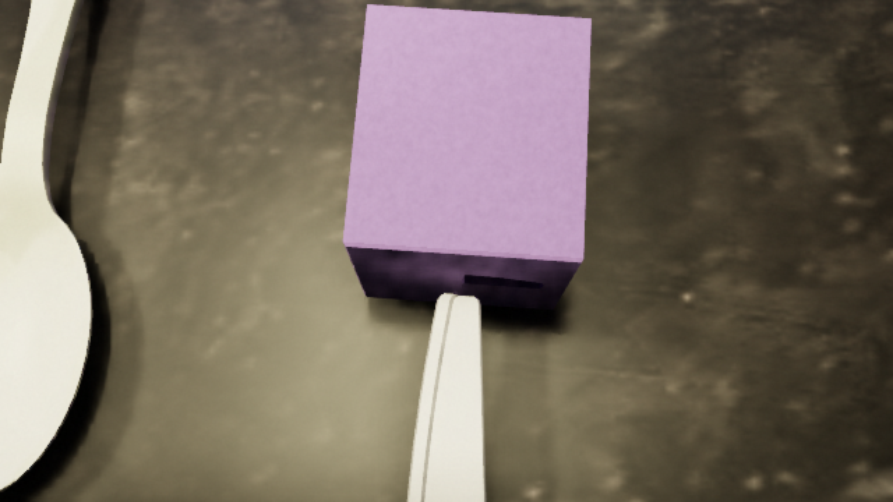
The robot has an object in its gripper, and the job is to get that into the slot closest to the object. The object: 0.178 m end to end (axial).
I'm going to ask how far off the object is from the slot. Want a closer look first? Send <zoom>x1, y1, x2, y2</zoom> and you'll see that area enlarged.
<zoom>250, 172, 580, 502</zoom>
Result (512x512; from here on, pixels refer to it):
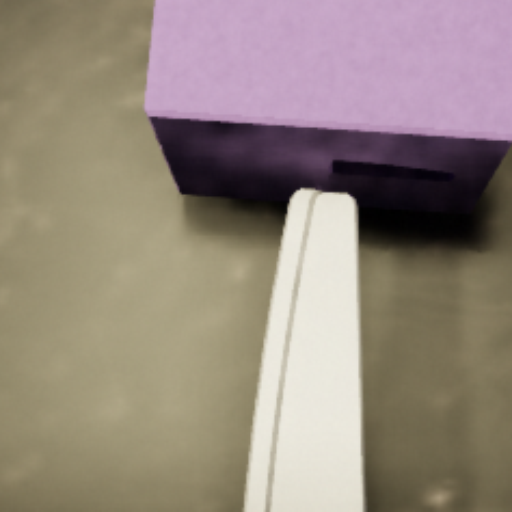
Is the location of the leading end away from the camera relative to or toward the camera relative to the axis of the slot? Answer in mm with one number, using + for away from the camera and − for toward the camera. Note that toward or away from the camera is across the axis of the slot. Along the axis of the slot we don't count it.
1.3
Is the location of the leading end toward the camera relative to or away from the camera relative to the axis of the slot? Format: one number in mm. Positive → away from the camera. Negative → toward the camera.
1.3
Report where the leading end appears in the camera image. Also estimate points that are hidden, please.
(324, 193)
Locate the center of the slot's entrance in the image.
(391, 171)
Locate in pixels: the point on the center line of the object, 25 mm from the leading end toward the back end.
(307, 434)
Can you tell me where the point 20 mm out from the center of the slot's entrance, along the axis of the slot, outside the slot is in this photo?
(381, 362)
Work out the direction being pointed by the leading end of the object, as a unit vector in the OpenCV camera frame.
[0.07, -0.96, 0.26]
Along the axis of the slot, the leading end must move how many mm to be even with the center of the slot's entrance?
2.6 mm
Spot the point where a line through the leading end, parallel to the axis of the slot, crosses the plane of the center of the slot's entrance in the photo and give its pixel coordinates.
(325, 169)
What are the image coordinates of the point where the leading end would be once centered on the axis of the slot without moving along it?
(390, 194)
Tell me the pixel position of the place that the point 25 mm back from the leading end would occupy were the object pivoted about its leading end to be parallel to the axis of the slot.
(308, 434)
